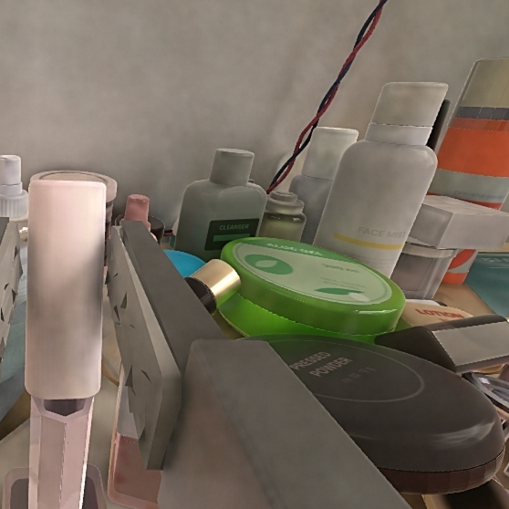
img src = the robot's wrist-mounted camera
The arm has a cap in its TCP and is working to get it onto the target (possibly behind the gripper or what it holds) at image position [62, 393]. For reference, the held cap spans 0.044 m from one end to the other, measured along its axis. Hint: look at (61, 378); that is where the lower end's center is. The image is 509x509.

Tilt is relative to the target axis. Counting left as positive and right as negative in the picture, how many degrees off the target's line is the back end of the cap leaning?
2°
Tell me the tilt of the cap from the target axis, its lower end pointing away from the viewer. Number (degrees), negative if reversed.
-17
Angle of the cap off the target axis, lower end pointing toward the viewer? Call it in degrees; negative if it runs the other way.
17
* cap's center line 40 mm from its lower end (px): (65, 198)
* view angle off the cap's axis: 61 degrees
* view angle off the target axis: 42 degrees
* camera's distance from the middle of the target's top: 8.6 cm
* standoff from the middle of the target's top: 4.1 mm
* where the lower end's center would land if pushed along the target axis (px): (60, 392)
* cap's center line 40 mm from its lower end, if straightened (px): (71, 208)
